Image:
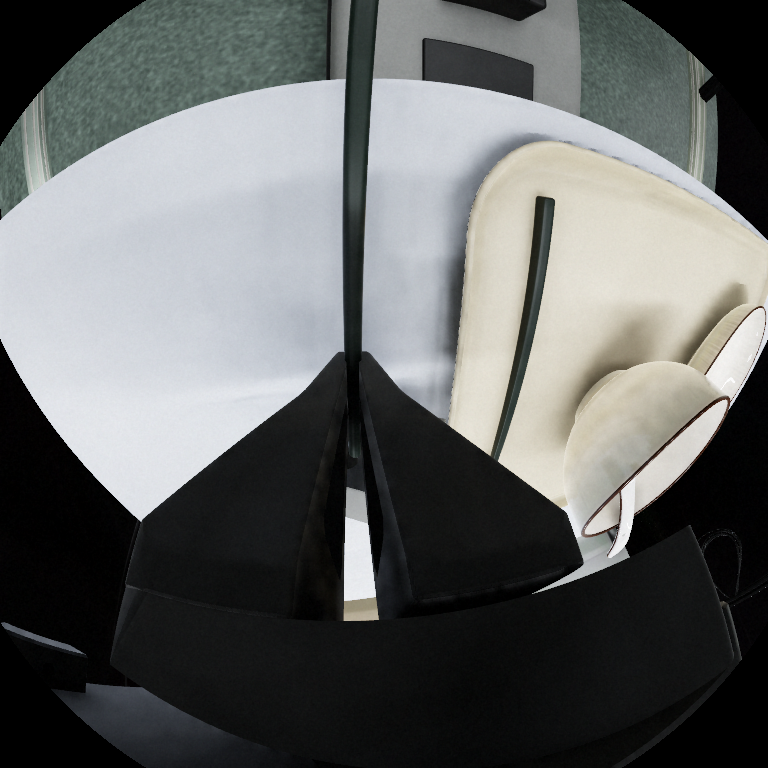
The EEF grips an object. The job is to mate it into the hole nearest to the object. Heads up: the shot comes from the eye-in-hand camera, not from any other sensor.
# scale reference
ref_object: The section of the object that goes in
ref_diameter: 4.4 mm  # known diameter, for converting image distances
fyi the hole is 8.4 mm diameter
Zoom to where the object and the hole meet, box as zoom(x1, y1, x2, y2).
zoom(310, 400, 410, 500)
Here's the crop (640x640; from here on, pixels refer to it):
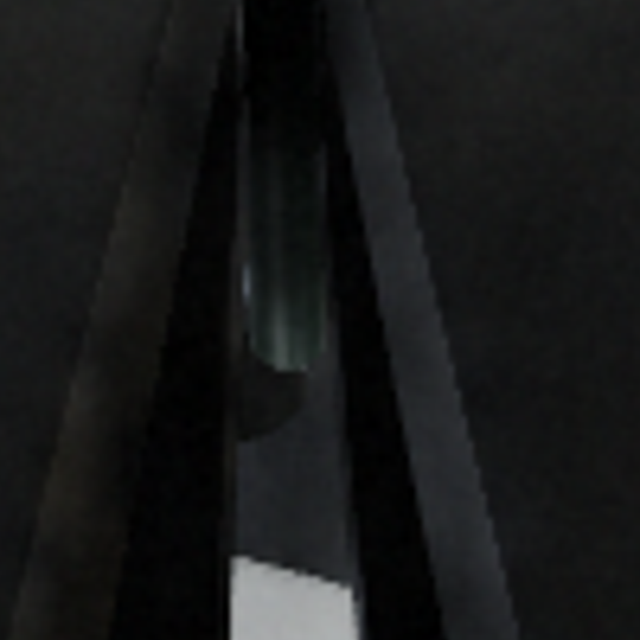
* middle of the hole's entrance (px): (237, 382)
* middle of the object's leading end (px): (288, 347)
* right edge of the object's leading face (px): (326, 342)
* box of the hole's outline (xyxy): [165, 326, 309, 441]
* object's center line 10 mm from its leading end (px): (285, 231)
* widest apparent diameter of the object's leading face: 78 px
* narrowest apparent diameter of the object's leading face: 61 px
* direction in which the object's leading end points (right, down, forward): [-0.05, 0.77, 0.64]
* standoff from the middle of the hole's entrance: 4 mm
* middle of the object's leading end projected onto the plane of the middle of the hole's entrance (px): (295, 386)
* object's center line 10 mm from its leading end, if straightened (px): (268, 229)
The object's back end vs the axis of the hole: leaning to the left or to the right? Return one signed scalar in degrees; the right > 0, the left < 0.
5
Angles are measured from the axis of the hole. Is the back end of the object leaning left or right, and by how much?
Right, 5°
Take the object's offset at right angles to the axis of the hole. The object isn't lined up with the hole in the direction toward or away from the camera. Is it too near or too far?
Too near
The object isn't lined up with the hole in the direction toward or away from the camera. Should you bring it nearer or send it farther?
Farther
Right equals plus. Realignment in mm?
-3 mm
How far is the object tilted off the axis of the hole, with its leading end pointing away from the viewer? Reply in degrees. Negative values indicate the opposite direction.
2
